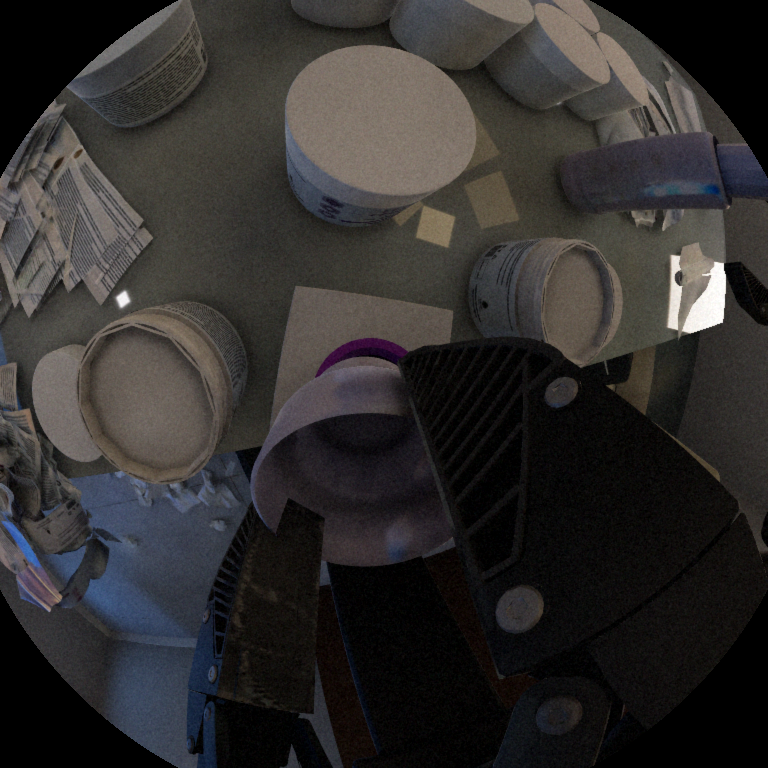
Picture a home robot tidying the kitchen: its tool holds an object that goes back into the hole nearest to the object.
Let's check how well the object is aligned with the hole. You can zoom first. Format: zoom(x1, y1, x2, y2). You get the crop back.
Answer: zoom(170, 250, 510, 590)
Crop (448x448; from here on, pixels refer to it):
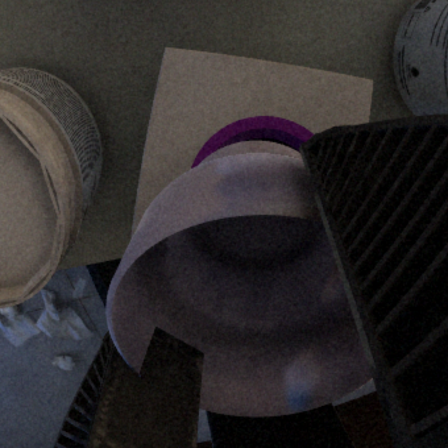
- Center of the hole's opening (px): [264, 192]
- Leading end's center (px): [255, 206]
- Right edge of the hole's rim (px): [328, 192]
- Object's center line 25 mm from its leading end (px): [257, 253]
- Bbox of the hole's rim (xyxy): [199, 128, 328, 257]
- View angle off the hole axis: 1 degree
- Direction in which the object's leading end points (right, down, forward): [-0.07, -0.43, 0.90]
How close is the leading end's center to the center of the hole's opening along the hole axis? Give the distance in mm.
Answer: Can't tell exactly when looking along the axis: roughly 6 to 21 mm. A look from the side would settle it.
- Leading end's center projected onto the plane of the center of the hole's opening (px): [255, 205]
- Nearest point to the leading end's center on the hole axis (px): [265, 192]
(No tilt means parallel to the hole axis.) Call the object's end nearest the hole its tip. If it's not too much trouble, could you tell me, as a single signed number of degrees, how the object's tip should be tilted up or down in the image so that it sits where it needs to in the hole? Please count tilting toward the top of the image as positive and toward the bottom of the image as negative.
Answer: -28°
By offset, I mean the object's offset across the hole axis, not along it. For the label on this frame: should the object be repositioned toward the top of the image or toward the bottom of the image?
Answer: Top
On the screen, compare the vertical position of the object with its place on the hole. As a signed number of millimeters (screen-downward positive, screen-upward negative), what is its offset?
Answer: +4 mm
